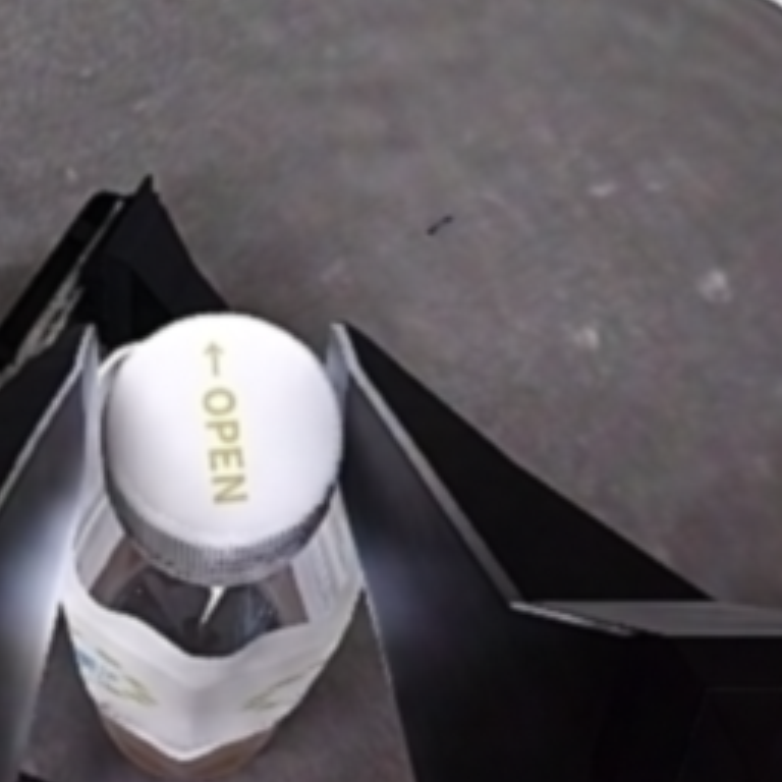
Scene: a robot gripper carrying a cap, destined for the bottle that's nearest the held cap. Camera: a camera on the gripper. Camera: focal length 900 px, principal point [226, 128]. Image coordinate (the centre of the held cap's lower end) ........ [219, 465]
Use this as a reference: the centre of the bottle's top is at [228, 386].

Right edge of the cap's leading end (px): [331, 480]
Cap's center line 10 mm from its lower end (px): [222, 435]
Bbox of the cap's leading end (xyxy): [106, 362, 330, 587]
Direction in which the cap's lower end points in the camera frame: [-0.04, 0.66, 0.75]
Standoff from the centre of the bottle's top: 2.5 mm
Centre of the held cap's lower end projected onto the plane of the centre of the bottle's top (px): [218, 472]
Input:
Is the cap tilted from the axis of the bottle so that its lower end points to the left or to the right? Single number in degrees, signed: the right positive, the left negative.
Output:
0
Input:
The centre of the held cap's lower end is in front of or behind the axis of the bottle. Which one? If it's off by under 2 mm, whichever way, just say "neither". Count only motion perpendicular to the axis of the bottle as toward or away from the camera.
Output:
In front
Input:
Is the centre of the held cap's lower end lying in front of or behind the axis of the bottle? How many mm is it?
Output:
In front, 12.5 mm
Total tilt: 1°
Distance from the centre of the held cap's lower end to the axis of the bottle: 12.5 mm
